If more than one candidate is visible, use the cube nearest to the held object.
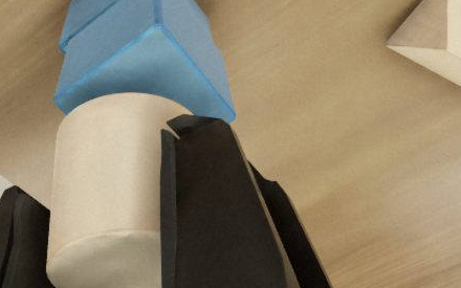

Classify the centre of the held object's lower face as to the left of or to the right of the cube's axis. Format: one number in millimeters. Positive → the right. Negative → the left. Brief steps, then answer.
Leading end at (130, 141), cube at (145, 110)
Gap along the axis ≈ 7.7 mm
Pushed straight on, it lands at (131, 119)
Its miss has a component of 14.0 px to the left
Scale that way ≈ 4.74 px/mm
Offset = 14.0 / 4.74 = 3.0 mm
=> -3.0

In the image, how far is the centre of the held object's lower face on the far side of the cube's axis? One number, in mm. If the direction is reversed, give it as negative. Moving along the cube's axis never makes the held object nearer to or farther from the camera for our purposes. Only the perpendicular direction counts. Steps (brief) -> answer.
Leading end at (130, 141), cube at (145, 110)
Gap along the axis ≈ 7.7 mm
Pushed straight on, it lands at (131, 119)
Its miss has a component of 9.5 px further from the camera
Scale that way ≈ 3.92 px/mm
Offset = 9.5 / 3.92 = 2.4 mm
=> 2.4

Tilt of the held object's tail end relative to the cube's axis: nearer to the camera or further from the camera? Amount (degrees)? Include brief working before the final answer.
Leading end at (130, 141)
20 mm back along its center line: (132, 228)
If it were straight, that would be at (127, 211)
The difference has a component of 20.0 px further from the camera
At about 4.06 px/mm, that's 20.0 / 4.06 = 4.9 mm
Its tail end leans asin(4.9 / 20) = 14° that way, so its leading end points nearer to the camera
=> Further, 14°
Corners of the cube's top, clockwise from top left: (48, 101), (160, 21), (240, 119), (133, 182)
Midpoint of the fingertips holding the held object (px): (130, 182)
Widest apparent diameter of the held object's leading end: 147 px
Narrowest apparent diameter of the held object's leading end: 91 px
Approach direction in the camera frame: [0.02, -0.60, 0.80]
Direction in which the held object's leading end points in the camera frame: [-0.03, -0.78, 0.63]
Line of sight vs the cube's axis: 34°
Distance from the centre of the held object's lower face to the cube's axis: 3.8 mm
